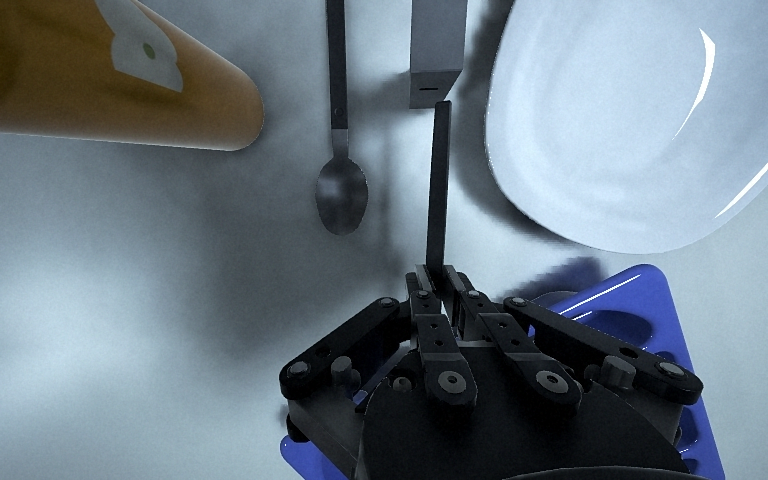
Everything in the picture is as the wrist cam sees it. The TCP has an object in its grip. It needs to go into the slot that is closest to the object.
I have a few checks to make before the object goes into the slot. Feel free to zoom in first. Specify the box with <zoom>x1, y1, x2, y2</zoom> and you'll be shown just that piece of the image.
<zoom>390, 60, 490, 160</zoom>
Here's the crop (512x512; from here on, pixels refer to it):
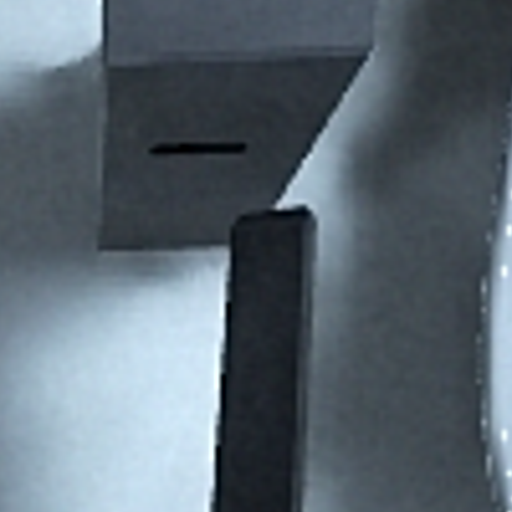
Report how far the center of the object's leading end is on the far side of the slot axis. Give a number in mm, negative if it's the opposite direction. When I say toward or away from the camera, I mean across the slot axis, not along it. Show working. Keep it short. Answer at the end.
Leading end at (274,210), slot at (199,148)
Gap along the axis ≈ 6.7 mm
Pushed straight in, it lands at (278,136)
Its miss has a component of 7.7 px towards the camera
Scale that way ≈ 2.63 px/mm
Offset = 7.7 / 2.63 = 2.9 mm
Answer: -2.9
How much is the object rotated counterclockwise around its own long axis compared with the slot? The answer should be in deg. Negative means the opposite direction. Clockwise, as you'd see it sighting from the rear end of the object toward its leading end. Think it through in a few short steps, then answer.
Across its leading end, its midline runs from (235,215) to (314,204)
Matched to the slot, that would run from (233,210) to (316,209)
So it's rolled about 28° counterclockwise
Answer: +28
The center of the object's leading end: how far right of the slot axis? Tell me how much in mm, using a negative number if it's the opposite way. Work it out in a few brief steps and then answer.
Leading end at (274,210), slot at (199,148)
Gap along the axis ≈ 6.7 mm
Pushed straight in, it lands at (278,136)
Its miss has a component of 78.3 px right
Scale that way ≈ 9.9 px/mm
Offset = 78.3 / 9.9 = 7.9 mm
Answer: +7.9
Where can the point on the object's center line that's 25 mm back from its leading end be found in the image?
(259,466)
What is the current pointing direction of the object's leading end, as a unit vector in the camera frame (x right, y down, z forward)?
[0.00, -0.96, -0.28]
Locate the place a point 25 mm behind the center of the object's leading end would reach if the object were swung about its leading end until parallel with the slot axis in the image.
(261,466)
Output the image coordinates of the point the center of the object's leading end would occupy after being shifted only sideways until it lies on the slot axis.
(197,220)
